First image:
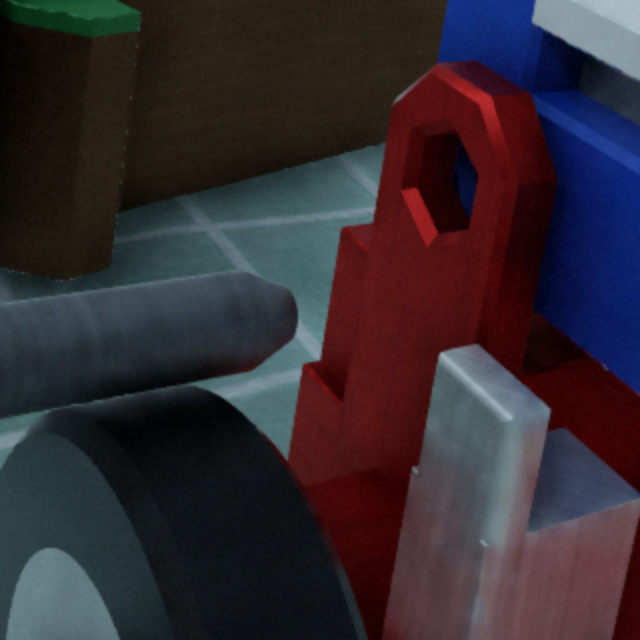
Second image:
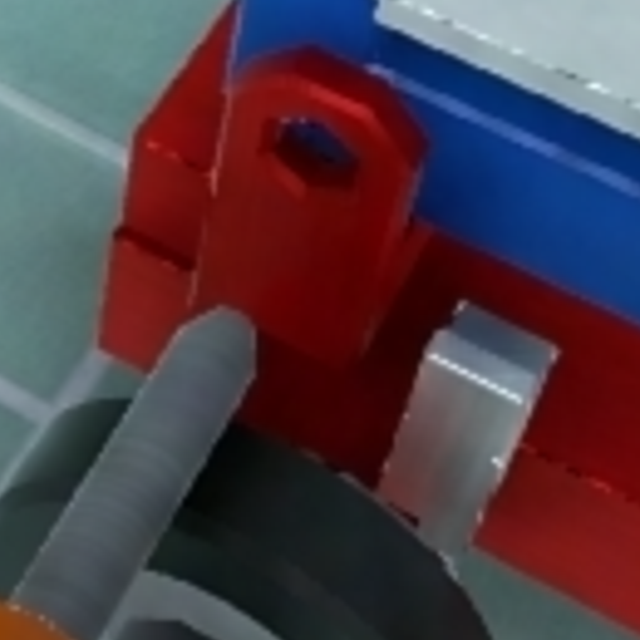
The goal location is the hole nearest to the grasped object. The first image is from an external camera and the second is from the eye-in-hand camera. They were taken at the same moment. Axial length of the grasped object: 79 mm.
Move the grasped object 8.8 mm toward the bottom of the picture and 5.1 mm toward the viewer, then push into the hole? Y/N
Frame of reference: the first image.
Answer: No. That move goes the wrong way. Move the grasped object 8.8 mm toward the top of the picture and 5.1 mm toward the viewer. Then guide it straight in.
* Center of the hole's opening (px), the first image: (438, 183)
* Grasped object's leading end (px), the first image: (286, 313)
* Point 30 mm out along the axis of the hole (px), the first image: (100, 224)
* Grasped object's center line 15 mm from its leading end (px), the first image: (111, 342)
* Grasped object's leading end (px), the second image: (234, 323)
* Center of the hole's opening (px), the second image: (310, 161)
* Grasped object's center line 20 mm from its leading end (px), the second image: (133, 489)
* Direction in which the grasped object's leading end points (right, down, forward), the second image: [0.47, -0.59, 0.66]
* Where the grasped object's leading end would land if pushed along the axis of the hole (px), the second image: (294, 225)
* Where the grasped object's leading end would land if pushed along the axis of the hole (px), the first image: (419, 289)
